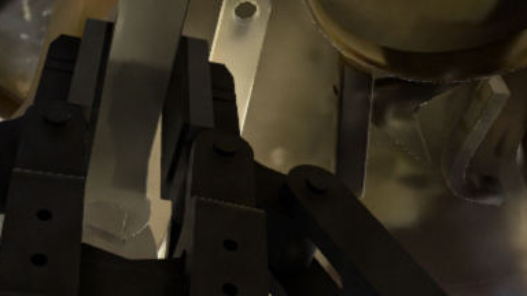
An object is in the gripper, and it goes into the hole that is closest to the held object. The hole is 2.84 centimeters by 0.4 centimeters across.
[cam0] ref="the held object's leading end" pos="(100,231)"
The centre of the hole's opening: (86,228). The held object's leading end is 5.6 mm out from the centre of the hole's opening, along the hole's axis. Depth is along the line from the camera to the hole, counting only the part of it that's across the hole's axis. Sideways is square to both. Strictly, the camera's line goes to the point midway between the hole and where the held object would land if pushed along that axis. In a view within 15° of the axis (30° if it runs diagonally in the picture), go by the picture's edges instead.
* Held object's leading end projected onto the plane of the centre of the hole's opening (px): (92,242)
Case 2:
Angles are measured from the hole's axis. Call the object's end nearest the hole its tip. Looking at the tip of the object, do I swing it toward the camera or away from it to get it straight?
Toward
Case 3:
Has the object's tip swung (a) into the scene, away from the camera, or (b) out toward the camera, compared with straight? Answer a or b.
a
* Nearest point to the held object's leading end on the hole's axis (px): (95,217)
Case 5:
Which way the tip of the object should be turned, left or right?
It should be turned to the left.
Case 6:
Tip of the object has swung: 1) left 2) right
2
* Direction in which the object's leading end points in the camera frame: [-0.18, 0.68, 0.71]
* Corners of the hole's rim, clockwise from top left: (47,207), (125,239), (125,248), (45,216)
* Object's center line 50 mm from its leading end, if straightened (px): (187,122)
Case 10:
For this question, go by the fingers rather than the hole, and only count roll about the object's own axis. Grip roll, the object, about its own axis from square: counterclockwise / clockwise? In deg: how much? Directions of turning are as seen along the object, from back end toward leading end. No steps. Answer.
Clockwise, 1 degree
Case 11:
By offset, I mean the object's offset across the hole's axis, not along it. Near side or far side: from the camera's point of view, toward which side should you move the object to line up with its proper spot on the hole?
Far side
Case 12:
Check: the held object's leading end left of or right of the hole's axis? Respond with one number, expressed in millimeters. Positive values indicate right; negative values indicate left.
4.0
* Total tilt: 20 degrees
